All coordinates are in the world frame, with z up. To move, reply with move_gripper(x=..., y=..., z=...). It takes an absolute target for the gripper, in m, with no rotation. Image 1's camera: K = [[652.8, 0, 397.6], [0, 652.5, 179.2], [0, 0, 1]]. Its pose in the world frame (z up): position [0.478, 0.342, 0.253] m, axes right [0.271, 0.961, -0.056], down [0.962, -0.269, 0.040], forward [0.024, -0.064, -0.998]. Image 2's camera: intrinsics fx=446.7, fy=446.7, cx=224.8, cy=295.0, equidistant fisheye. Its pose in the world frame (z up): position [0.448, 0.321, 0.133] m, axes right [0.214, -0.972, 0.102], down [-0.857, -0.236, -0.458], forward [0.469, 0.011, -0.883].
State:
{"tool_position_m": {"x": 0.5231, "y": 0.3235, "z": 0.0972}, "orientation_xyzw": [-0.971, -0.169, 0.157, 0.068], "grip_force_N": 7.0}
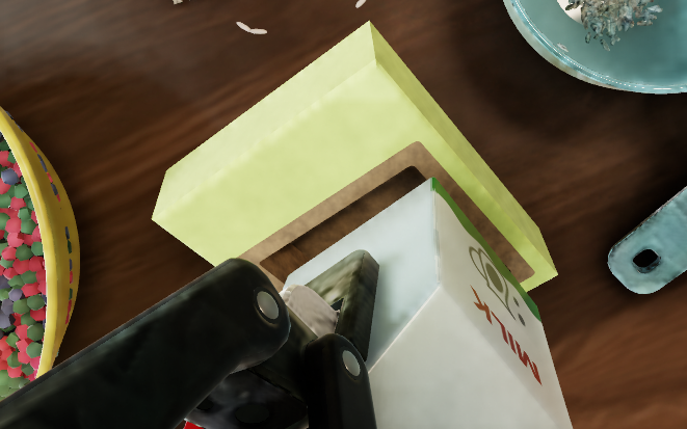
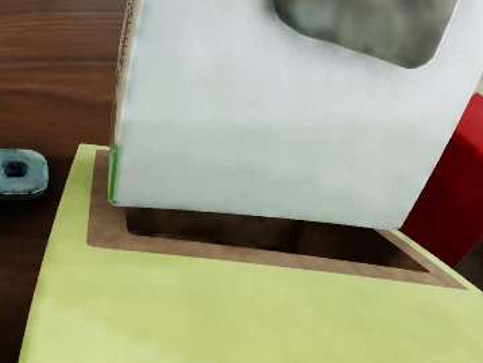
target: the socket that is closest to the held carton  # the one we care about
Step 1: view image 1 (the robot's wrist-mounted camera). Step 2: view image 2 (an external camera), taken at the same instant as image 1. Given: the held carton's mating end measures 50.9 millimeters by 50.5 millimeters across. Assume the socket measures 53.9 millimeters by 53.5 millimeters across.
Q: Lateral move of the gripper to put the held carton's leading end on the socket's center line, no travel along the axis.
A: move_gripper(x=0.5225, y=0.3178, z=0.0976)

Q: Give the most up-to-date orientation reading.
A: [-0.971, -0.169, 0.157, 0.068]

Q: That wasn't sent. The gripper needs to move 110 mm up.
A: move_gripper(x=0.5231, y=0.3235, z=0.2072)
